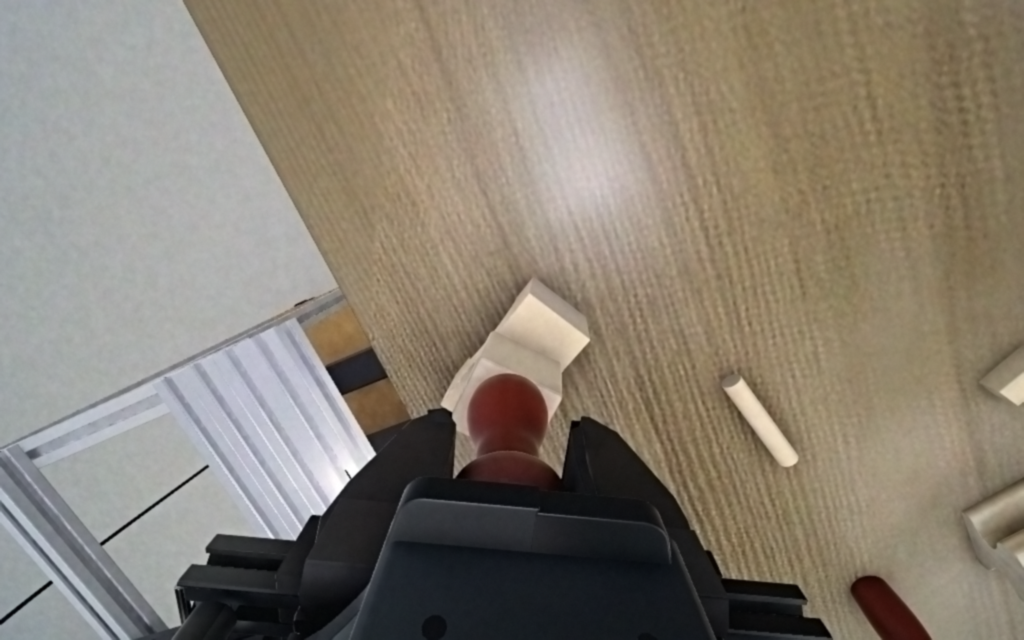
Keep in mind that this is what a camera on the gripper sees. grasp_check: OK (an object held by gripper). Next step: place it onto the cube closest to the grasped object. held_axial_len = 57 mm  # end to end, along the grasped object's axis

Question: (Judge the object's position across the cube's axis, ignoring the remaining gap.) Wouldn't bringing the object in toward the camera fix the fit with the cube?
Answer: No

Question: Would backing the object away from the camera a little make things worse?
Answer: No

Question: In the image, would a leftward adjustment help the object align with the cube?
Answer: Yes

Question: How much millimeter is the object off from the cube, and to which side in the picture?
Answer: 0.6 mm to the right

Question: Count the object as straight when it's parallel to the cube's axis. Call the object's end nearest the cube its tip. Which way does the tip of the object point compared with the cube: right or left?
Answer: Left

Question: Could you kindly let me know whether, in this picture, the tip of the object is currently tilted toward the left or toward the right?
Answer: The tip is tilted toward the left.
